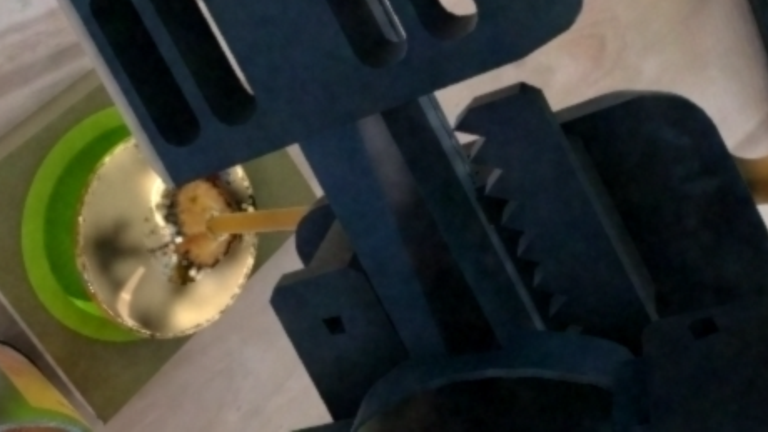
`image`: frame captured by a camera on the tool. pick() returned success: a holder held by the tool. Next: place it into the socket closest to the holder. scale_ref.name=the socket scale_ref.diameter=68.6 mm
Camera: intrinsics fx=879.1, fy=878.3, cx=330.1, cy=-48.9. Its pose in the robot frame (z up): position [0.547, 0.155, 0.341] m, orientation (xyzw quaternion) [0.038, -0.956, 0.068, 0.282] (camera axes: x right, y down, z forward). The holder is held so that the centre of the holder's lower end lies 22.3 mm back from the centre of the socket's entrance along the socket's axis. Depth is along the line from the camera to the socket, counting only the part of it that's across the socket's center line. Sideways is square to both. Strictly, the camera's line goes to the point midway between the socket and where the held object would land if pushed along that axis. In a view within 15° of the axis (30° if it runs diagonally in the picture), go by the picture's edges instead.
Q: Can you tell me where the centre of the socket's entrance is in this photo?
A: (140, 218)

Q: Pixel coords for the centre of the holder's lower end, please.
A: (168, 228)

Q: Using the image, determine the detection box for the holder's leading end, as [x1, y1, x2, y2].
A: [73, 127, 251, 337]

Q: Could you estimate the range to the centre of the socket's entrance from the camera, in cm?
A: 33.5 cm

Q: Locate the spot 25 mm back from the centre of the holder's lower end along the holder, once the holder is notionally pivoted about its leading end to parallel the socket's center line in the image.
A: (200, 240)

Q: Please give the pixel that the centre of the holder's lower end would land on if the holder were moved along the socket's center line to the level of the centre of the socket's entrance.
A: (144, 218)

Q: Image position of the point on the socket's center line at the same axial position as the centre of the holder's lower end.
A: (164, 227)

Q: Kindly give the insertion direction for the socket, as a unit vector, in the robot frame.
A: [0.00, 0.00, -1.00]

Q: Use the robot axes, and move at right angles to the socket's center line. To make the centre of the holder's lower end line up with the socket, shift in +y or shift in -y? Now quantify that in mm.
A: 0.2 mm -y

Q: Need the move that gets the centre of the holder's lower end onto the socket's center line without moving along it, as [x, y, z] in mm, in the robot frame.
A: [1.5, -0.2, 0.0]

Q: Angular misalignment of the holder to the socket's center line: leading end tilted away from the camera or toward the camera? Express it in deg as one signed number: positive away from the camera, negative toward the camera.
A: -2.1

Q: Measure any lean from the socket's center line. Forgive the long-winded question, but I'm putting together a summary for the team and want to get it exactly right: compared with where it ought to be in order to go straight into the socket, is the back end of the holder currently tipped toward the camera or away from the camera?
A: Away

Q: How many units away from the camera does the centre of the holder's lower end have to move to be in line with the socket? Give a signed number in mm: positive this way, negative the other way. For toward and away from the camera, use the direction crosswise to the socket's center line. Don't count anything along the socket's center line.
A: -1.5
